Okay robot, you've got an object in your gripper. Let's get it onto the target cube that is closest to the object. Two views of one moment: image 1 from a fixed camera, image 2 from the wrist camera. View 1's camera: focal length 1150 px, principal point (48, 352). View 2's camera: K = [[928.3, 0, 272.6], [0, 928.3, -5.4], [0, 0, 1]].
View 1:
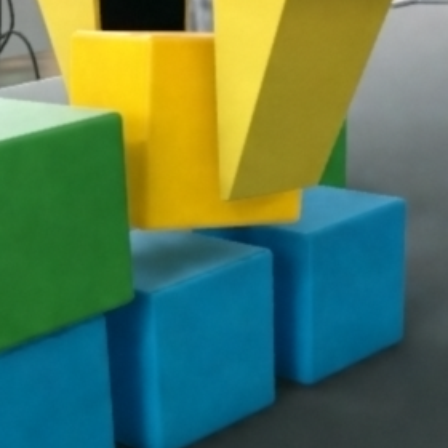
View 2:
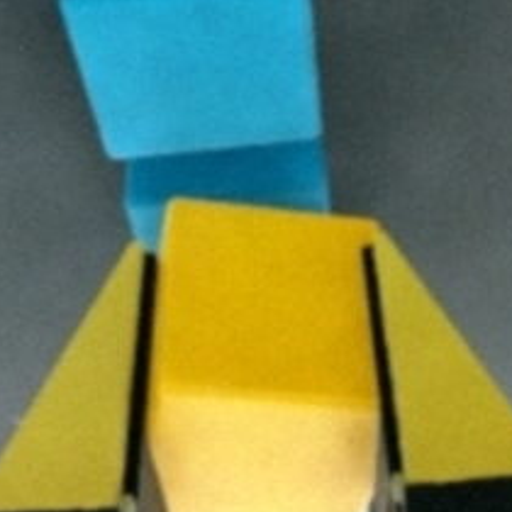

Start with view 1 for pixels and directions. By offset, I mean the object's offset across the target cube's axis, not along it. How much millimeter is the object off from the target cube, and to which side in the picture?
5.0 mm to the right

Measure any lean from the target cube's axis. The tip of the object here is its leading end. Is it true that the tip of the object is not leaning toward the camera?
No

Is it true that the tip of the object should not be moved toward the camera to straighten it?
Yes

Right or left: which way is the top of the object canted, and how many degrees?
Right, 6 degrees

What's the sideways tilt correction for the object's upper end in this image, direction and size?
Left, 6°
